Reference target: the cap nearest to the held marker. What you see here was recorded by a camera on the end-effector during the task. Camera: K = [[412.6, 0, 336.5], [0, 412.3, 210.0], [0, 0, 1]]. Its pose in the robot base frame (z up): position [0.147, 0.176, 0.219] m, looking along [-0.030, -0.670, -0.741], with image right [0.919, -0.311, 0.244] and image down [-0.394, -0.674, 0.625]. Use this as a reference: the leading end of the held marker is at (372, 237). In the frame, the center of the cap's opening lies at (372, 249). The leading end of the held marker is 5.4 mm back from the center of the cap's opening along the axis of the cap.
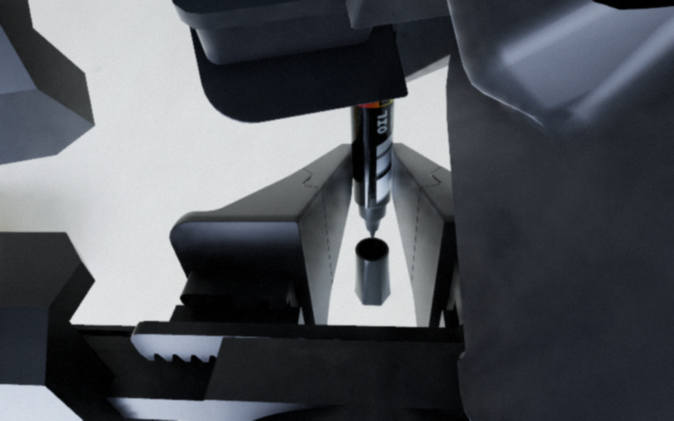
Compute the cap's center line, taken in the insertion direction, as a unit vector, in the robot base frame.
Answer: [-0.26, -0.97, 0.01]
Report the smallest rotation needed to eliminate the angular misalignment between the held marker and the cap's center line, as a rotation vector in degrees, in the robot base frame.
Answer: [-1, 0, 0]
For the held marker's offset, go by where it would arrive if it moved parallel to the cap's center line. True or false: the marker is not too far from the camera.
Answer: False
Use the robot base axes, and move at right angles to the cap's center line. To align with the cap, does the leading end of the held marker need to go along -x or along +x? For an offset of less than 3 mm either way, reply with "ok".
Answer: ok
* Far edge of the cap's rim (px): (371, 238)
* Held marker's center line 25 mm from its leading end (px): (372, 192)
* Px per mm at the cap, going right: 2.3
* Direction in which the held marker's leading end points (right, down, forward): [0.06, 0.74, 0.67]
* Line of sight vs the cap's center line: 43.8°
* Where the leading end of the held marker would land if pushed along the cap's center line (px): (372, 246)
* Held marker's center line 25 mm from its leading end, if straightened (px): (371, 191)
